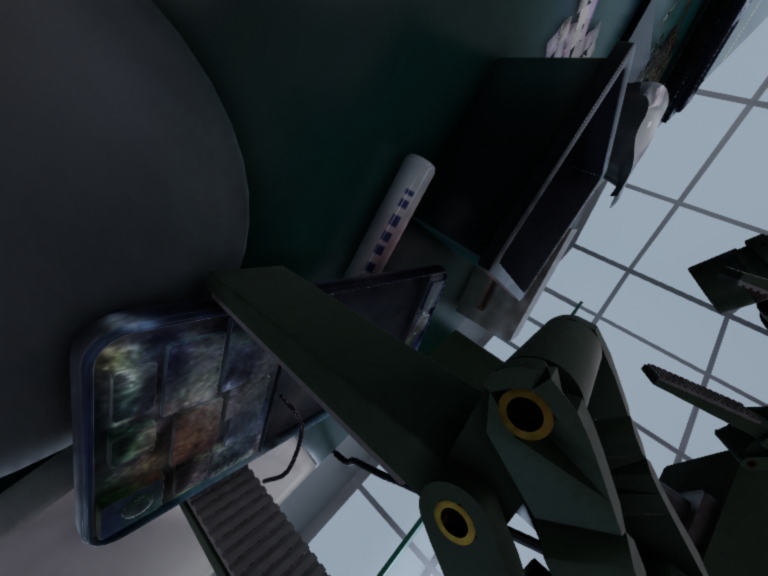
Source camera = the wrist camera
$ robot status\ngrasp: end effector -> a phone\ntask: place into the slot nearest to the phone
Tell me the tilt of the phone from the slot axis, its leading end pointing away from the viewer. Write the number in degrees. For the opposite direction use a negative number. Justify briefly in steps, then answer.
If it were straight, the phone would be seen about 32° from end-on
It's seen about 32° from end-on
Its rear end leans 32 - 32 = 0°
=> 0

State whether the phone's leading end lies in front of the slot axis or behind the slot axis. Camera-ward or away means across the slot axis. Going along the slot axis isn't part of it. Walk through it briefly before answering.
Leading end at [425, 318], slot at [496, 275]
Gap along the axis ≈ 132.4 mm
Pushed straight in, it lands at [495, 293]
Its miss has a component of 7.2 px away from the viewer
Scale that way ≈ 1.05 px/mm
Offset = 7.2 / 1.05 = 6.9 mm
=> Behind

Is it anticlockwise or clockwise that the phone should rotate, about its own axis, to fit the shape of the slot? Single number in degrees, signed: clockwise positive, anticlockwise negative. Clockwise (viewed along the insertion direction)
1

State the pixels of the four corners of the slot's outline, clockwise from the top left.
[511, 235], [519, 239], [483, 311], [475, 307]

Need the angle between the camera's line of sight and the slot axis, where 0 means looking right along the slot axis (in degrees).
19 deg

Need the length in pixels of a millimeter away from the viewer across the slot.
1.1

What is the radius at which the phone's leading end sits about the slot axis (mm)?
17.7 mm
